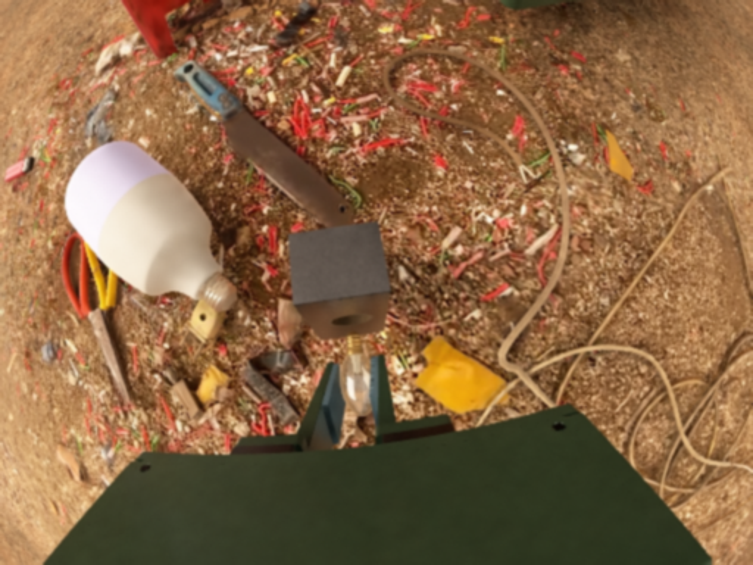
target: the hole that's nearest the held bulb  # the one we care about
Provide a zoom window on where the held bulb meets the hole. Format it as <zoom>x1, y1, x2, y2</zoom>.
<zoom>280, 270, 460, 450</zoom>
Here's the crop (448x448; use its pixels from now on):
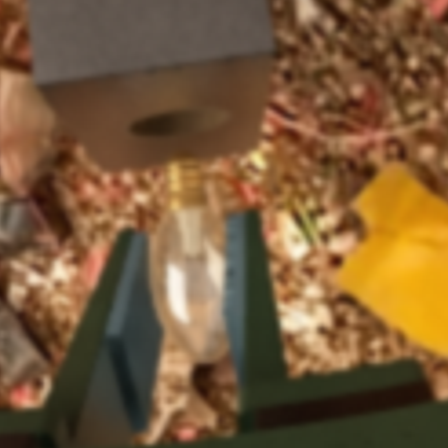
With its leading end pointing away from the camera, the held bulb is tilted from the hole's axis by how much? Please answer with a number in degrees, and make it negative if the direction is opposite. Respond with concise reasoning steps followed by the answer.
If it were straight, the held bulb would be seen about 78° from end-on
It's seen about 77° from end-on
Its back end leans 78 - 77 = 1° toward the camera, so its leading end points away from the camera
So: 1
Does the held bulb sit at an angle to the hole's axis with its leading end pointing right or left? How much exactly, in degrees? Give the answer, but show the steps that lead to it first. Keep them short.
Leading end at [180, 152]
30 mm back along its center line: [196, 284]
If it were straight, that would be at [200, 283]
The difference has a component of 3.5 px left
At about 4.53 px/mm, that's 3.5 / 4.53 = 0.8 mm
Its back end leans asin(0.8 / 30) = 2° that way, so its leading end points right
So: right, 2 degrees
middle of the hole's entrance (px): [177, 123]
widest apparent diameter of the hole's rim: 98 px
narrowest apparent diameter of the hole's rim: 24 px
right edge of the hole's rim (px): [226, 116]
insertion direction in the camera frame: [-0.16, -0.93, 0.33]
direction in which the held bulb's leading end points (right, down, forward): [-0.13, -0.93, 0.35]
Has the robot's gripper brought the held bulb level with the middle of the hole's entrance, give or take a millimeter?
no
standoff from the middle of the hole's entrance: 4.8 mm
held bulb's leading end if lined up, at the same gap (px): [180, 144]
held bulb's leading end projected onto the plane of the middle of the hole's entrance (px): [177, 132]
